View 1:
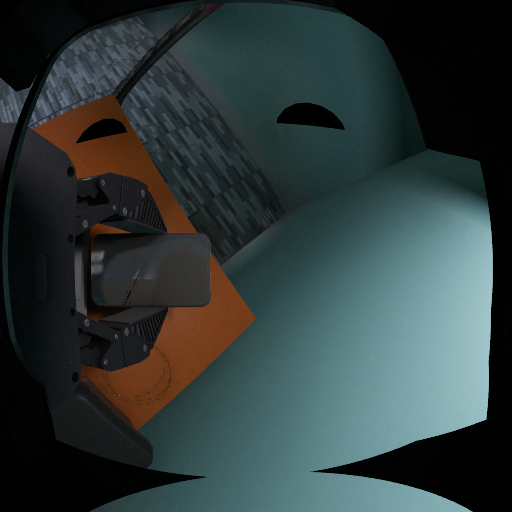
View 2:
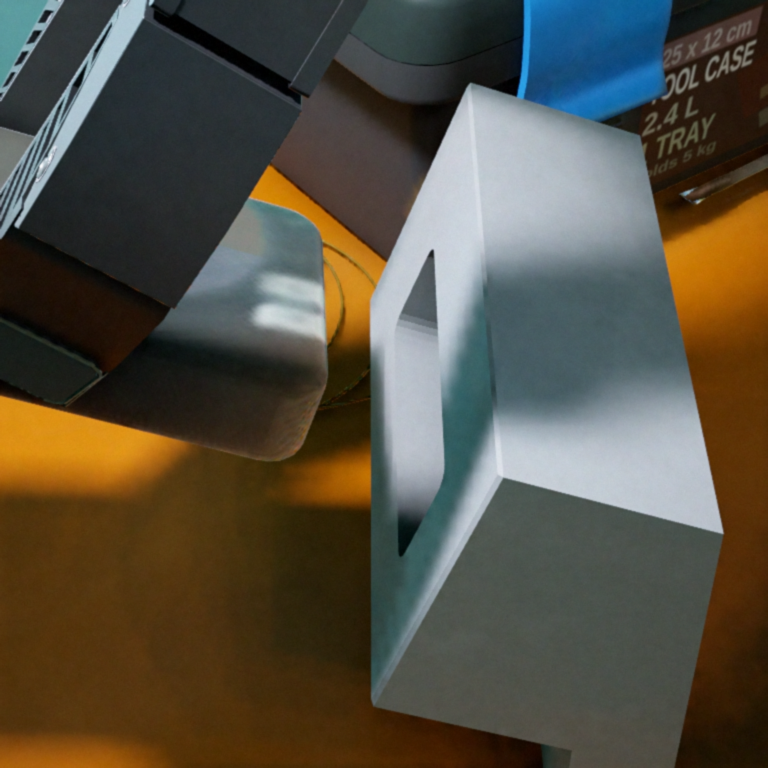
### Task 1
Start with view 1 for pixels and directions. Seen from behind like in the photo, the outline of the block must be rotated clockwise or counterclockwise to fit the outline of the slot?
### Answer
clockwise
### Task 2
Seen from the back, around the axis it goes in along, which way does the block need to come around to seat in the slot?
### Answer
Clockwise
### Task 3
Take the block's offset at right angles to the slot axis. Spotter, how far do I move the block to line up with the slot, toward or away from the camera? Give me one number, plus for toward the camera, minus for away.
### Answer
-3 mm
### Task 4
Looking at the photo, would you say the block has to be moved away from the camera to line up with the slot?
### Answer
Yes
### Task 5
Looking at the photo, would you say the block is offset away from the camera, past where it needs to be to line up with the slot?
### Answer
No
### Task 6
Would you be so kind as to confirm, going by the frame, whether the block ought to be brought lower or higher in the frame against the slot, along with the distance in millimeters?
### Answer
Higher, 5 mm
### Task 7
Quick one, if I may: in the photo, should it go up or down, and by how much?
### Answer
Up, 5 mm
